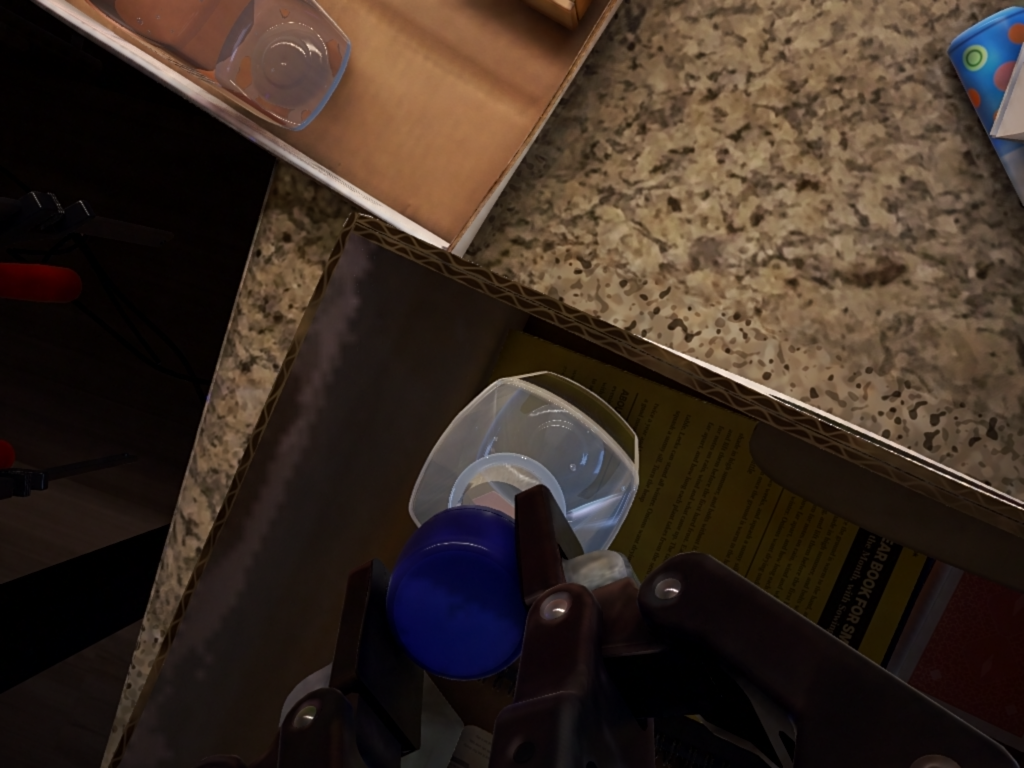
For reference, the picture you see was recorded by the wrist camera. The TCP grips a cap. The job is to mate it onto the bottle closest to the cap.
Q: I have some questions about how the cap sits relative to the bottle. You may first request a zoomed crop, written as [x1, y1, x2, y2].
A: [350, 390, 630, 670]
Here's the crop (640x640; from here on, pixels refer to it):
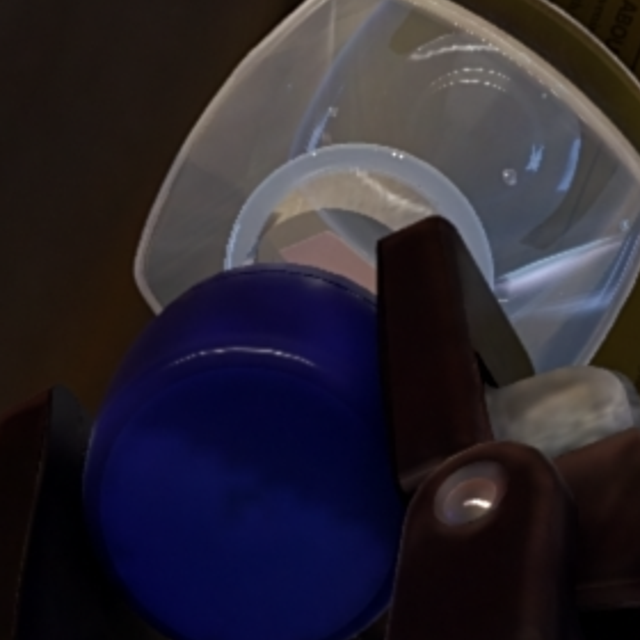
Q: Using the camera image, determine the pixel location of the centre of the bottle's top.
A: (332, 310)
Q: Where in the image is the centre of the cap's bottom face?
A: (283, 411)
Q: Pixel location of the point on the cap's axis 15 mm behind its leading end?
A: (261, 476)
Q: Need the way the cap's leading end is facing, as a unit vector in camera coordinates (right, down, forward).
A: [0.08, -0.16, 0.98]
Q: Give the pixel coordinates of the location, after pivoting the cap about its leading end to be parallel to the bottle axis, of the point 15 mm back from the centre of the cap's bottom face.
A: (250, 455)
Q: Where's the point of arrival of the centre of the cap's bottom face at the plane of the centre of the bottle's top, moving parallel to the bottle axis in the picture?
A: (341, 335)
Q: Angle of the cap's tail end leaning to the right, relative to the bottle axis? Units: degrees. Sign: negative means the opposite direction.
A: 4
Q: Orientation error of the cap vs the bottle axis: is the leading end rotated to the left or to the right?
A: left
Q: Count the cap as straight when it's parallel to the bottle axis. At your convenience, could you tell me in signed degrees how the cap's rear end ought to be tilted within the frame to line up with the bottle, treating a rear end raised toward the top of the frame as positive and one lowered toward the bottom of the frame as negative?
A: +7°
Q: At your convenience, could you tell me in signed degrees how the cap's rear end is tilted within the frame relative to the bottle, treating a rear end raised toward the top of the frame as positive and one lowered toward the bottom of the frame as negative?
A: -7°
